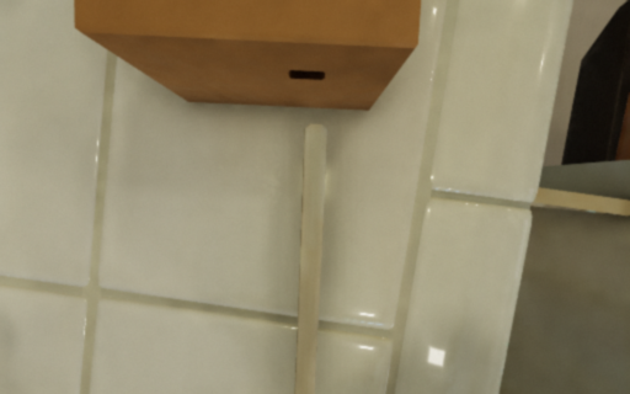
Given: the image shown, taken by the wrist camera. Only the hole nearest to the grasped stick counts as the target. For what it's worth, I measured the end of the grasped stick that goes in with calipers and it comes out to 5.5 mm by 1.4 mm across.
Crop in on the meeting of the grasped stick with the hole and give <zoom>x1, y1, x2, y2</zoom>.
<zoom>160, 40, 420, 300</zoom>
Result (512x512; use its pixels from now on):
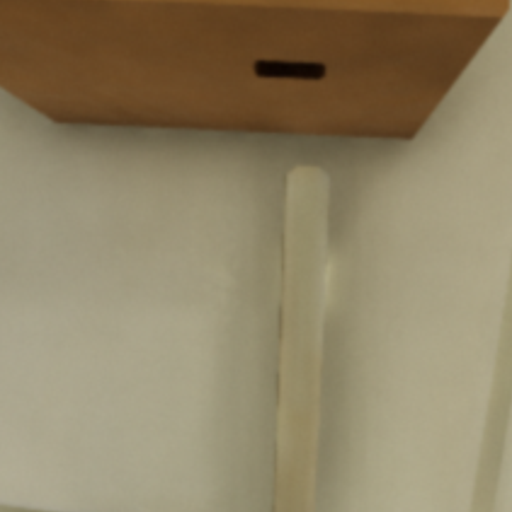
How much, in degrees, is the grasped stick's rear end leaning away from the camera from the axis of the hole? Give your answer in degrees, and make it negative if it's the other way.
4.6
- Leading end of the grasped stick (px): (308, 167)
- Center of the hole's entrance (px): (289, 70)
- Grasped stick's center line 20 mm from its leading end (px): (299, 337)
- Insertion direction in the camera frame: [0.05, -1.00, -0.06]
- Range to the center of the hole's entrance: 5.9 cm
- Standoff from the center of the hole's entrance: 10.7 mm
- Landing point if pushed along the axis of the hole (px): (312, 72)
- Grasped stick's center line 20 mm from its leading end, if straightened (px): (300, 339)
